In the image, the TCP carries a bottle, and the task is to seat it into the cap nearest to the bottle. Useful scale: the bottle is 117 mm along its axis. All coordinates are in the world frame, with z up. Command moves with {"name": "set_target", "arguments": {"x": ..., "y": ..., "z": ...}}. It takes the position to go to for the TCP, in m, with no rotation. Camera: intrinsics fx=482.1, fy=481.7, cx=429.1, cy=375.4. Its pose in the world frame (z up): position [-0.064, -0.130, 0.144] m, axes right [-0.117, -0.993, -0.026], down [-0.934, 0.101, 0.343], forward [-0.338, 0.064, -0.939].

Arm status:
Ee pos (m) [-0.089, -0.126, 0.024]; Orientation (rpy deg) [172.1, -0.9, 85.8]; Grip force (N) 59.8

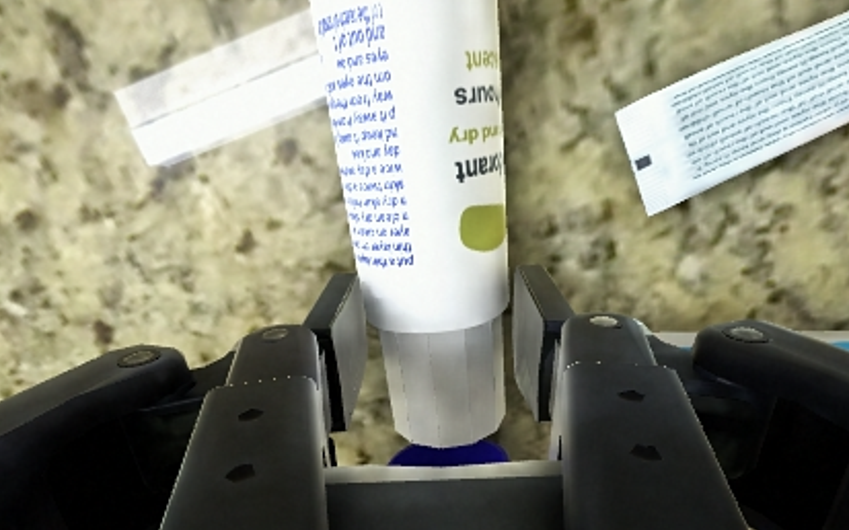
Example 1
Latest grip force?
59.8 N

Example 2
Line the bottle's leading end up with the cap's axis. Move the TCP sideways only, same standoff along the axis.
{"name": "set_target", "arguments": {"x": -0.089, "y": -0.124, "z": 0.028}}
